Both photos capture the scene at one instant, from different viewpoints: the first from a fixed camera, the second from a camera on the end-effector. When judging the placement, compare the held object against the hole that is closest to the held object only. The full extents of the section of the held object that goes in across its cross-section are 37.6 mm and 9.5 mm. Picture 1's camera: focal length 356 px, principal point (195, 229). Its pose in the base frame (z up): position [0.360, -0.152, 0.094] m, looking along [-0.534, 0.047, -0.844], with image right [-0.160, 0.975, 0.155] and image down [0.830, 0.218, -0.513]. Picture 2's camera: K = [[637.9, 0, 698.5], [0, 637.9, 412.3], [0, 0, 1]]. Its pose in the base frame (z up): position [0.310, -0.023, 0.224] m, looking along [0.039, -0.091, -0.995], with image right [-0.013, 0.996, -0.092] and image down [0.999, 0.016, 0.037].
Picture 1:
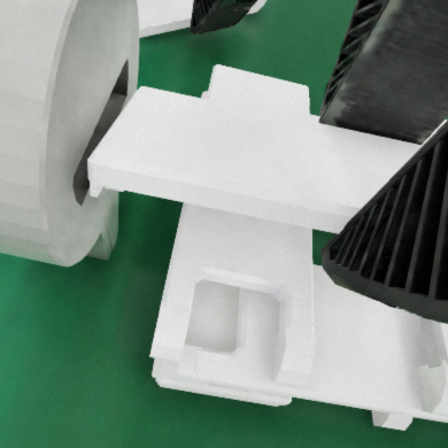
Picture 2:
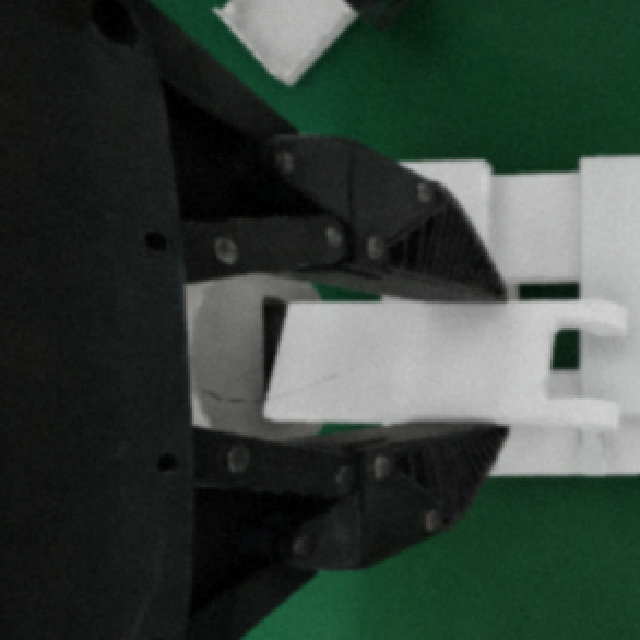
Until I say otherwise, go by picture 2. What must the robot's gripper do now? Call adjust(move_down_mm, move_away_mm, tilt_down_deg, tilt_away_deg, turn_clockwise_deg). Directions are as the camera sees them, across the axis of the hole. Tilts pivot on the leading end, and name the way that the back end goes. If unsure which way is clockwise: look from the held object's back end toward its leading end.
adjust(-0.9, 0.2, 0, 2, -18)

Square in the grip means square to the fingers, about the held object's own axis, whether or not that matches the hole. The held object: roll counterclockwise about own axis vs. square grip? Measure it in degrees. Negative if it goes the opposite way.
-20
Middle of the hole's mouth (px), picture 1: (105, 128)
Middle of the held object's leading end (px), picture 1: (116, 133)
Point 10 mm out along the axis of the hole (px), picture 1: (150, 138)
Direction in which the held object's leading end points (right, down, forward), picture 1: [-0.98, -0.20, -0.02]
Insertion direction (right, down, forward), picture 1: [-0.97, -0.22, -0.05]
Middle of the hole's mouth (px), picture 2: (276, 359)
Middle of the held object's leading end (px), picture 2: (284, 362)
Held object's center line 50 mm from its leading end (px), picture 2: (435, 363)
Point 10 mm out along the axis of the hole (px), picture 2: (306, 359)
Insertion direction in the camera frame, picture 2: [-1.00, -0.02, 0.09]
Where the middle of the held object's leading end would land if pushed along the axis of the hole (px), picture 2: (276, 362)
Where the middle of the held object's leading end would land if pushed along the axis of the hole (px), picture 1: (104, 130)
